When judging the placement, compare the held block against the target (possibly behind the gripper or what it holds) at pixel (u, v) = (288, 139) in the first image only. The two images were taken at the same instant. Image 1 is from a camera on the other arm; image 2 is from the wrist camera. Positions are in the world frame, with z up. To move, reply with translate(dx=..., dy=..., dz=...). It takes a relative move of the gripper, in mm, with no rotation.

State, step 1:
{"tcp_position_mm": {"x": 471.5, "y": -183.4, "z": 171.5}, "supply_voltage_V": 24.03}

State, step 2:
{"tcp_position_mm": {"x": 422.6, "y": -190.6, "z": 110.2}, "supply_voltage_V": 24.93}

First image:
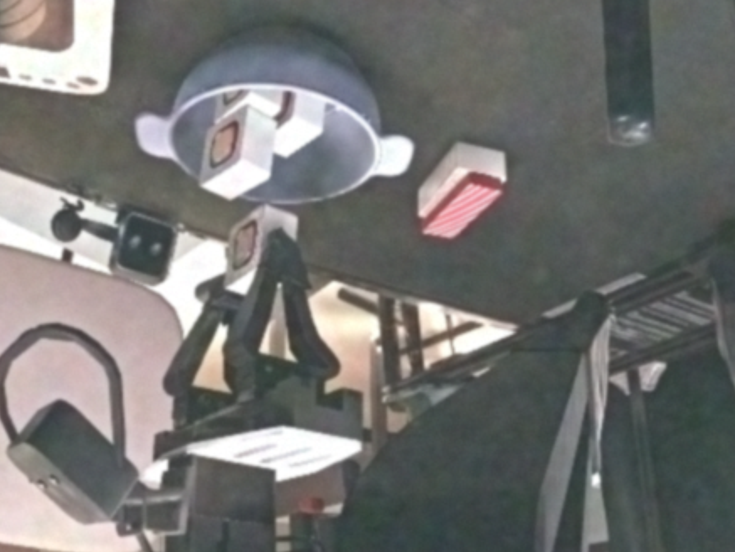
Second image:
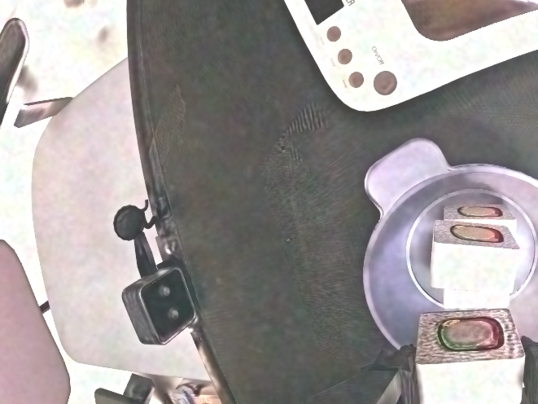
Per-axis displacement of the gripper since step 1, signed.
{"x": -48.9, "y": -7.2, "z": -61.3}
